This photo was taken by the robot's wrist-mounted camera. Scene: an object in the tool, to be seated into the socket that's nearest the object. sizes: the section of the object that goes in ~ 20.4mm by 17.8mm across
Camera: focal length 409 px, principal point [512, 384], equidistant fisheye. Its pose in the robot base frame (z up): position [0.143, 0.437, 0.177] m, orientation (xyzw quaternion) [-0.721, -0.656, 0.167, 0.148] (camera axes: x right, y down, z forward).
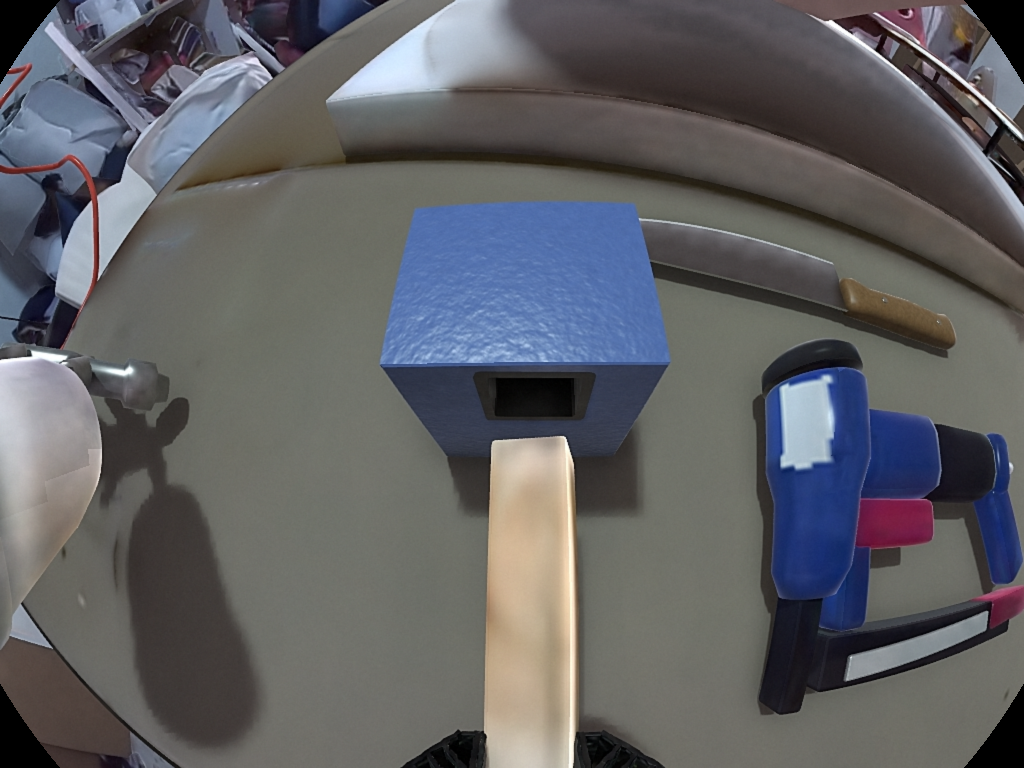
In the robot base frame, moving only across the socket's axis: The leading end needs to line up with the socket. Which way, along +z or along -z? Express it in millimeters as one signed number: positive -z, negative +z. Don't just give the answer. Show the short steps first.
Move right ≈ -0.1 mm, along [0.10, 0.99, 0.01]
Move to the far side ≈ 0.9 mm, along [0.00, 0.01, -1.00]
z: -0.1 × 0.01 + 0.9 × -1.0 = -0.9 mm
=> 0.9
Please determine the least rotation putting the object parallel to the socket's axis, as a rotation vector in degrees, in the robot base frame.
[0, 4, 0]
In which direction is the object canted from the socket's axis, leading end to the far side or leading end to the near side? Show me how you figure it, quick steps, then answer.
Leading end at [535, 450]
50 mm back along its center line: [534, 656]
If it were straight, that would be at [532, 654]
The difference has a component of 3.0 px to the near side
At about 0.89 px/mm, that's 3.0 / 0.89 = 3.4 mm
Its back end leans asin(3.4 / 50) = 4° that way, so its leading end points to the far side
=> Far side
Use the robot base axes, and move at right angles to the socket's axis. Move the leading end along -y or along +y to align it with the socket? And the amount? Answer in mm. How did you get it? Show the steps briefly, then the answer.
Move right ≈ -0.1 mm, along [0.10, 0.99, 0.01]
Move to the far side ≈ 0.9 mm, along [0.00, 0.01, -1.00]
y: -0.1 × 0.99 + 0.9 × 0.01 = -0.1 mm
=> -y, 0.1 mm
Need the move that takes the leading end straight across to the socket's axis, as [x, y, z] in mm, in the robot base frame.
[0.0, -0.1, -0.9]
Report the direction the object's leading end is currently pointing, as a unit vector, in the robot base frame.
[-0.99, 0.10, -0.07]
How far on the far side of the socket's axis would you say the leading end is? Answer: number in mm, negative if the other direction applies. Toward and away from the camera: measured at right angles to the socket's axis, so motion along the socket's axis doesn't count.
-0.9
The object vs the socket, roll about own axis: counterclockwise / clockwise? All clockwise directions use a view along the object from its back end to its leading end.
Counterclockwise
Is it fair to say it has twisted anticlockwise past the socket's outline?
Yes
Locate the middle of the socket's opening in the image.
[534, 399]
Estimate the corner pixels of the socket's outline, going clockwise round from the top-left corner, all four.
[484, 377], [583, 377], [574, 416], [495, 417]
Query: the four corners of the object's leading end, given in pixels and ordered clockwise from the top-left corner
[490, 438], [565, 432], [573, 460], [510, 464]
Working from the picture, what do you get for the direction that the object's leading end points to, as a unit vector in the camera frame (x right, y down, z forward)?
[0.02, -0.87, 0.49]
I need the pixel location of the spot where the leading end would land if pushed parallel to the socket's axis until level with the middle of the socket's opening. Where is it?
[535, 398]
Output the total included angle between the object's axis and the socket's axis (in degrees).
4°
